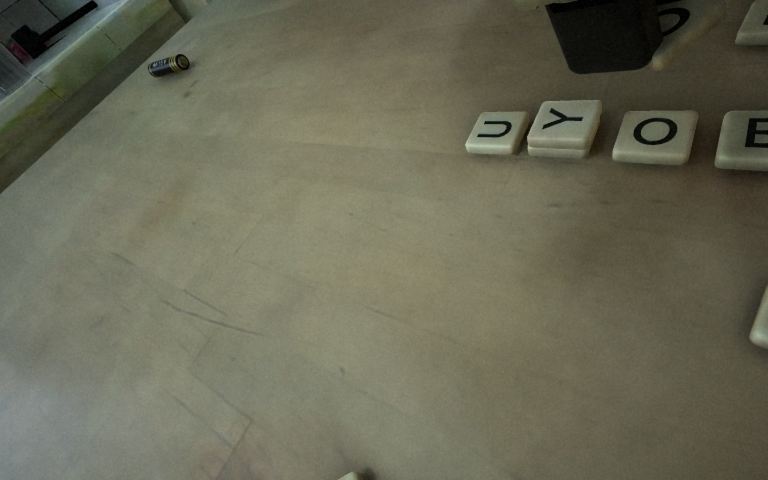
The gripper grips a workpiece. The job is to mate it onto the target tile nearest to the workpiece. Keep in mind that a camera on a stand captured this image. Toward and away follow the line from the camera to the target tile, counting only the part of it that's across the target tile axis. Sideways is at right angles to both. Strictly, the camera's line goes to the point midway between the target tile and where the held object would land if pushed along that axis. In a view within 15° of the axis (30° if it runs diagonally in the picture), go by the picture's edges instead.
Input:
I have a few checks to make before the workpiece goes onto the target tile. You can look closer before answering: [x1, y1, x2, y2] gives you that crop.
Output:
[490, 0, 730, 240]
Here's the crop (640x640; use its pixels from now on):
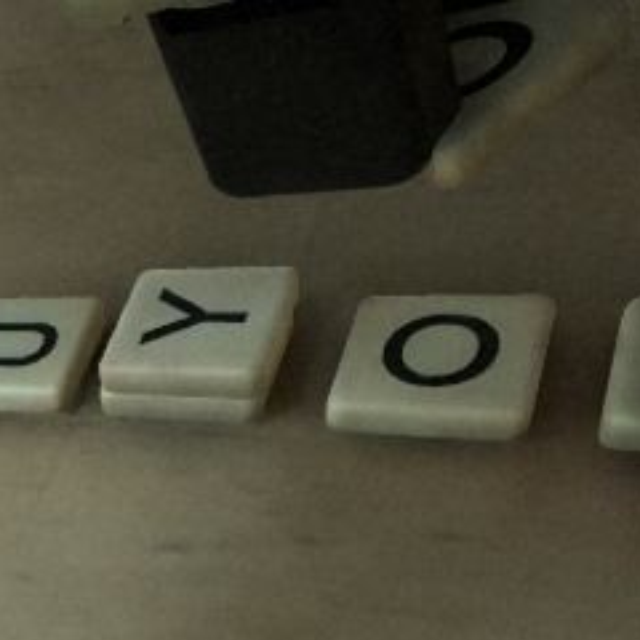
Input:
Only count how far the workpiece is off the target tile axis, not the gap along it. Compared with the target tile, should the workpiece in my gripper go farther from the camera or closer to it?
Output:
It should go closer to the camera.
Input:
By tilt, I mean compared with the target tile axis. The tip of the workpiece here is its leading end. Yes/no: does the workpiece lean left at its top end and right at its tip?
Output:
yes
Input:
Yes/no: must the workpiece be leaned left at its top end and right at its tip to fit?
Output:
no
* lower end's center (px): (462, 105)
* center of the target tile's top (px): (439, 348)
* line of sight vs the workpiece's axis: 57°
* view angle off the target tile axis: 48°
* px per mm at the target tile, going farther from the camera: 6.3
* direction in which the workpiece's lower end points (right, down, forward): [0.62, 0.54, 0.56]
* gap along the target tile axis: 25.2 mm
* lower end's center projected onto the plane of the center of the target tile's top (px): (434, 309)
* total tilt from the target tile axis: 16°
